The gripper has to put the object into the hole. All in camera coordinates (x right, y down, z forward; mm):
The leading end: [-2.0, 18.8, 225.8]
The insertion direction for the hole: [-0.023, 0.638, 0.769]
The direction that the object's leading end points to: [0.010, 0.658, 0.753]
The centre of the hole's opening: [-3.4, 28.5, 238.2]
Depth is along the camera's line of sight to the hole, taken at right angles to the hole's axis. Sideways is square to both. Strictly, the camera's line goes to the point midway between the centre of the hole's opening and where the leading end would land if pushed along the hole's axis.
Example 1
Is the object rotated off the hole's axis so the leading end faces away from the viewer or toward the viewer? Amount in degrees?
1° toward

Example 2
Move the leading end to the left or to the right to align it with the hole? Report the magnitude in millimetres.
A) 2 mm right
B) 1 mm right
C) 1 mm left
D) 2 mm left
C

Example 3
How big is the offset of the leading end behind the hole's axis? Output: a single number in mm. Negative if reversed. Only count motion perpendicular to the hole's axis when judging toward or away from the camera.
-1

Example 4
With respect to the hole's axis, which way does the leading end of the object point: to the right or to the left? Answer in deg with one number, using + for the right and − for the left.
2
